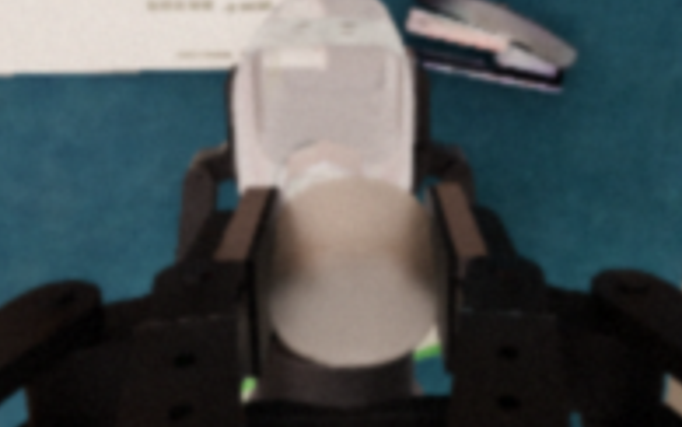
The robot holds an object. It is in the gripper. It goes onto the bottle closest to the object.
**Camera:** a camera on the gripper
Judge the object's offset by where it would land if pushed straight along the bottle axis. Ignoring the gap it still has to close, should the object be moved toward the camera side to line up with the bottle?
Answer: No
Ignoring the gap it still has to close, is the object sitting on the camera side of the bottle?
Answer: Yes
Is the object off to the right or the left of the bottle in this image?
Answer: The right
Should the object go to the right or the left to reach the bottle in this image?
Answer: The left
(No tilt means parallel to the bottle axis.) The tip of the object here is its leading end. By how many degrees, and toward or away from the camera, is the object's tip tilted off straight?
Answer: 18 degrees, toward the camera.
